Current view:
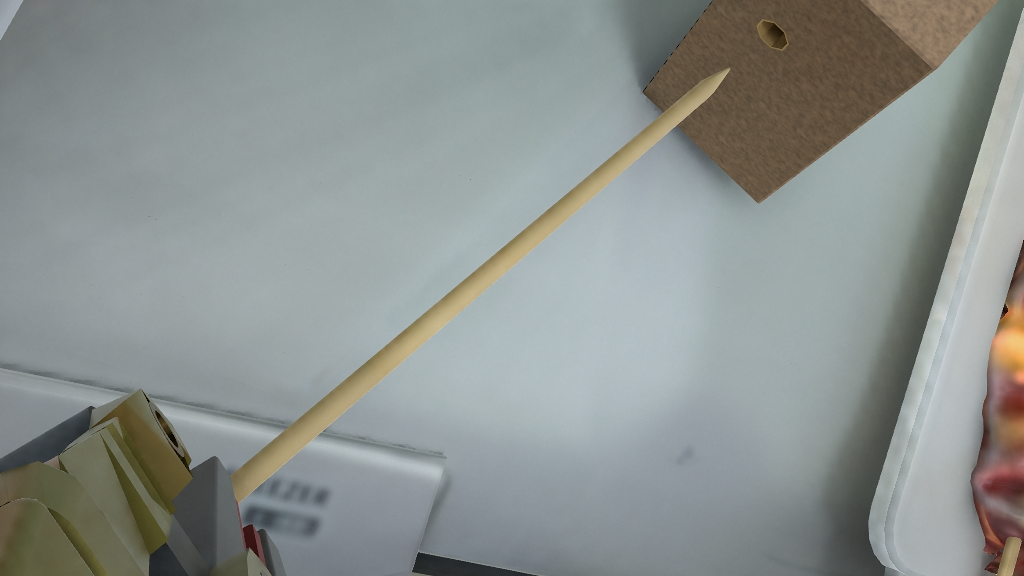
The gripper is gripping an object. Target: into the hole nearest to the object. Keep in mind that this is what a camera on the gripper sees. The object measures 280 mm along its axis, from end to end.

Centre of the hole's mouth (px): (772, 35)
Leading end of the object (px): (729, 68)
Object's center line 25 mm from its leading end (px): (679, 111)
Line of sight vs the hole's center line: 56°
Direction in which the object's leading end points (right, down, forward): [0.58, -0.51, 0.63]
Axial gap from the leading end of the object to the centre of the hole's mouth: 15 mm
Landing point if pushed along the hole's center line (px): (766, 30)
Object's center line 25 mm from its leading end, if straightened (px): (665, 133)
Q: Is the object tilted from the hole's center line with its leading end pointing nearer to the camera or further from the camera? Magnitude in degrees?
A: 22° further
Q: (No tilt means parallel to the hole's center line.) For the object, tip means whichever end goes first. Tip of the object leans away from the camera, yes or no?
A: Yes
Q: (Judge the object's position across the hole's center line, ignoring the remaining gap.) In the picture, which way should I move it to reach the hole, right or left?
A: right
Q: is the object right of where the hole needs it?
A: no
